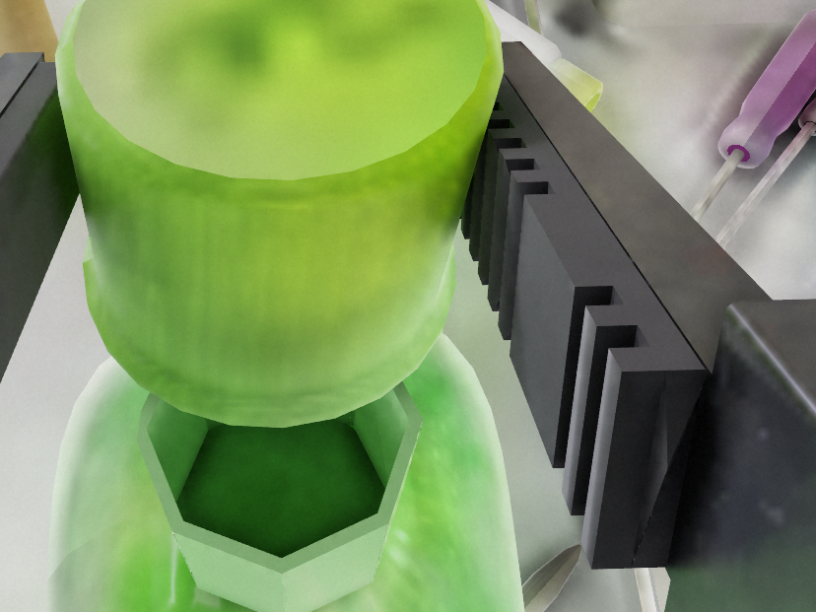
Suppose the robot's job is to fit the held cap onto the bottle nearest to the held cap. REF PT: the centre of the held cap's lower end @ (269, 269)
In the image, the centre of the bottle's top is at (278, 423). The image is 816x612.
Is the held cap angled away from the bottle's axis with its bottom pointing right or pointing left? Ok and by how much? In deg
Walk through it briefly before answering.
Bottom at (269, 269)
30 mm back along its center line: (258, 43)
If it were straight, that would be at (260, 84)
The difference has a component of 0.1 px left
At about 12.97 px/mm, that's 0.1 / 12.97 = 0.0 mm
Its back end leans asin(0.0 / 30) = 0° that way
=> 0°
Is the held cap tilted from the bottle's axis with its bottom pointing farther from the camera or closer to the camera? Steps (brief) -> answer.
Bottom at (269, 269)
30 mm back along its center line: (258, 43)
If it were straight, that would be at (260, 84)
The difference has a component of 44.0 px farther from the camera
At about 10.2 px/mm, that's 44.0 / 10.2 = 4.3 mm
Its back end leans asin(4.3 / 30) = 8° that way, so its bottom points closer to the camera
=> Closer
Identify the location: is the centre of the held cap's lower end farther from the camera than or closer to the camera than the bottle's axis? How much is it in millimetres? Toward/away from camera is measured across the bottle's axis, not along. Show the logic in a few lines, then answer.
Bottom at (269, 269), bottle at (278, 423)
Gap along the axis ≈ 12.2 mm
Pushed straight on, it lands at (272, 320)
Its miss has a component of 103.2 px farther from the camera
Scale that way ≈ 8.52 px/mm
Offset = 103.2 / 8.52 = 12.1 mm
=> 12.1 mm farther
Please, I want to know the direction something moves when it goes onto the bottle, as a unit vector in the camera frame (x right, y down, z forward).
[0.00, 0.48, 0.88]
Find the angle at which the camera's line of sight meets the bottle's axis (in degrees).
19
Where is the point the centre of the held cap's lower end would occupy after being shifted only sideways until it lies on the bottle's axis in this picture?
(276, 380)
